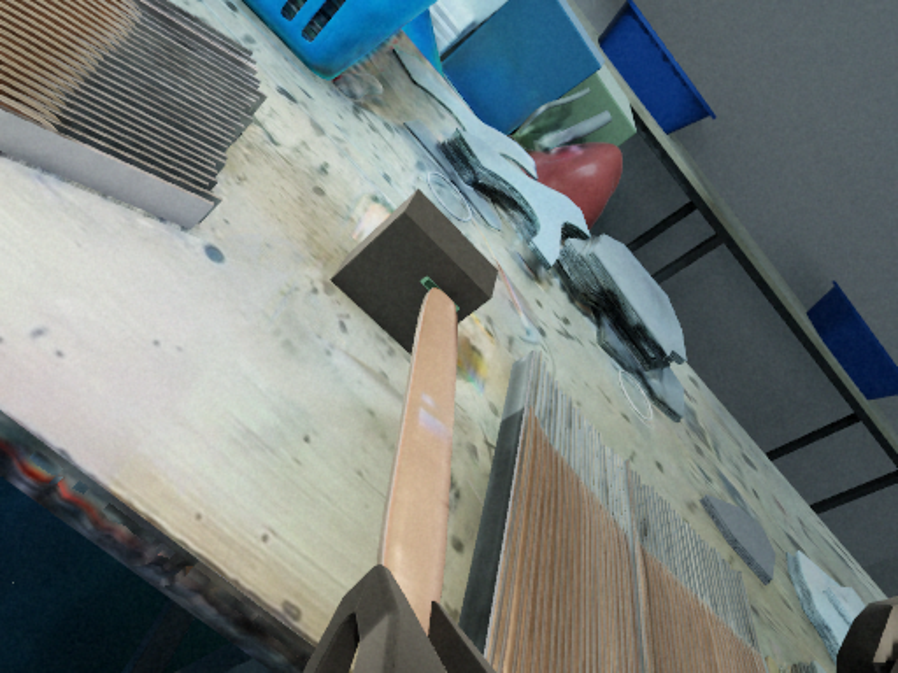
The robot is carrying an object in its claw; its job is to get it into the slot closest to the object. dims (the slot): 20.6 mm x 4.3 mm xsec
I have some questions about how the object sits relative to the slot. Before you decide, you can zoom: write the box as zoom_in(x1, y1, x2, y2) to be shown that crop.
zoom_in(370, 220, 550, 400)
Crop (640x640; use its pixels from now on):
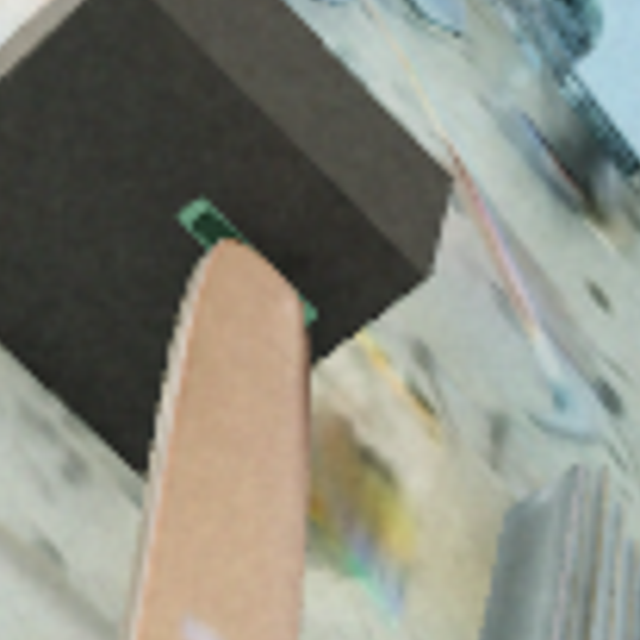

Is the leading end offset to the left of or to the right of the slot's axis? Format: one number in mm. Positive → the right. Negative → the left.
1.0

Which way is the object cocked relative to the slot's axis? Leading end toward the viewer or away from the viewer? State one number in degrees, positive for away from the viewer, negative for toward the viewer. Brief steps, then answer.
Leading end at x=256, y=266
50 mm back along its center line: x=238, y=440
If it were straight, that would be at x=184, y=461
The difference has a component of 36.3 px toward the viewer
At about 6.76 px/mm, that's 36.3 / 6.76 = 5.4 mm
Its rear end leans asin(5.4 / 50) = 6° that way, so its leading end points away from the viewer
Final answer: 6

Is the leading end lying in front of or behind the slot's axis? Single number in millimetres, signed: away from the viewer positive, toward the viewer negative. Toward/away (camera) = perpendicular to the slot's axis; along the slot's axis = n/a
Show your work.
Leading end at x=256, y=266, slot at x=248, y=266
Gap along the axis ≈ 6.6 mm
Pushed straight in, it lands at x=264, y=244
Its miss has a component of 25.3 px toward the viewer
Scale that way ≈ 6.08 px/mm
Offset = 25.3 / 6.08 = 4.2 mm
Final answer: -4.2

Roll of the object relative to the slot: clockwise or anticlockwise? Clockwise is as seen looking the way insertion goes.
anticlockwise

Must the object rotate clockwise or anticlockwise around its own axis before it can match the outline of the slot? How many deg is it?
5° clockwise
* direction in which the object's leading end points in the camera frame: [0.04, -0.47, 0.88]
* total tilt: 9°
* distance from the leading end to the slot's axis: 4.3 mm
